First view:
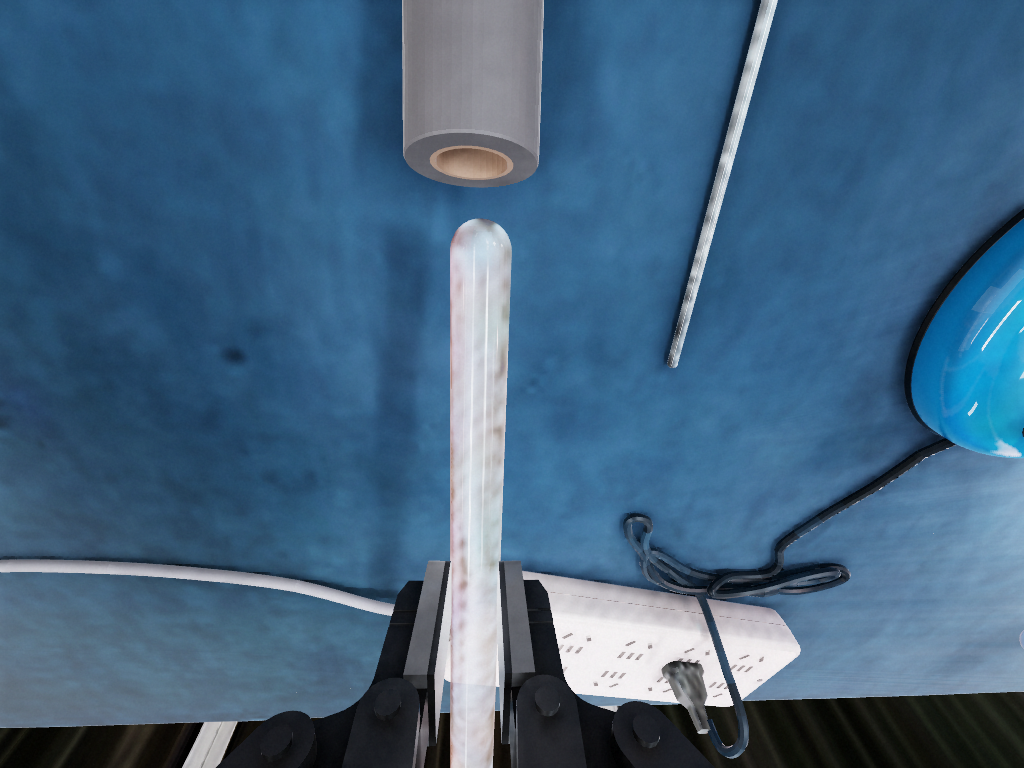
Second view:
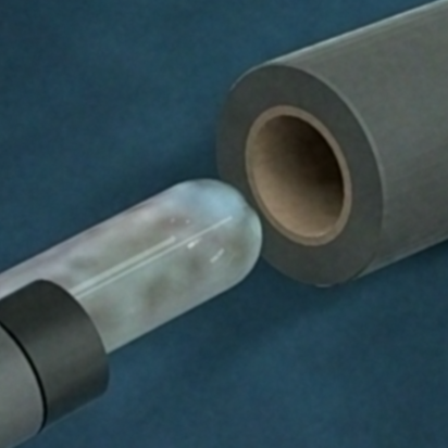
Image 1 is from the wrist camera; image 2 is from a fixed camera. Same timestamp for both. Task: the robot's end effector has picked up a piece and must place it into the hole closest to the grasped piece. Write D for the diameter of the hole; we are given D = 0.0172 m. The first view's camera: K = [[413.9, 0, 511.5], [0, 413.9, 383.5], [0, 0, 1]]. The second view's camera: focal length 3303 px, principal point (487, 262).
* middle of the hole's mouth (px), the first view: (471, 164)
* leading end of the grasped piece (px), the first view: (481, 218)
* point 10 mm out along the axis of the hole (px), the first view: (471, 208)
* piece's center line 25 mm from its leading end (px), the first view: (479, 321)
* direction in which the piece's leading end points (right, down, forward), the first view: [0.04, -0.96, -0.26]
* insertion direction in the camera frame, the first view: [0.03, -0.99, -0.12]
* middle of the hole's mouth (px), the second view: (297, 175)
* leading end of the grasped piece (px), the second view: (246, 214)
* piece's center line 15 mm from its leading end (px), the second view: (161, 258)
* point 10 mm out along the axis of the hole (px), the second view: (246, 196)
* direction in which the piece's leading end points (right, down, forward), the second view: [0.69, -0.39, 0.60]
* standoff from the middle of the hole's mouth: 12.3 mm
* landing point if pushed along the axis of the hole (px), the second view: (309, 188)
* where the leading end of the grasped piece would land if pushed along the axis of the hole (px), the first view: (482, 165)
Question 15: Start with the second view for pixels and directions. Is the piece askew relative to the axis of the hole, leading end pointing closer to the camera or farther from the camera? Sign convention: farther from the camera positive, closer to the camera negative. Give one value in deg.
-7
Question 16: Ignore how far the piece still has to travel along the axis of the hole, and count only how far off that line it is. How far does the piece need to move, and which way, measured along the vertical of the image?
2.2 mm toward the top
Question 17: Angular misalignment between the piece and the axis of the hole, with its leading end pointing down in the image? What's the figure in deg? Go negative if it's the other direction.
-5
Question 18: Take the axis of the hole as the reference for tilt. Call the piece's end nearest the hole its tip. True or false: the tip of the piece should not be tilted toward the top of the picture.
True
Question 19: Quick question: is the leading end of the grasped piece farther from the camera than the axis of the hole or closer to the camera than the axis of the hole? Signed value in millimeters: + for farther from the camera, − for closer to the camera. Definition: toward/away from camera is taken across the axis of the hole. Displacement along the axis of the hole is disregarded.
-1.3
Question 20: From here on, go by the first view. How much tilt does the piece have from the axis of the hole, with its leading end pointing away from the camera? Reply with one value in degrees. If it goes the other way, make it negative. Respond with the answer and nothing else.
-9
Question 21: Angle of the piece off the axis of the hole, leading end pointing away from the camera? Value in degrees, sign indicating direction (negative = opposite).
-9
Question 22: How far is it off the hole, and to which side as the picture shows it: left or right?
2.5 mm to the right
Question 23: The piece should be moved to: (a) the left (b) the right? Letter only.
a
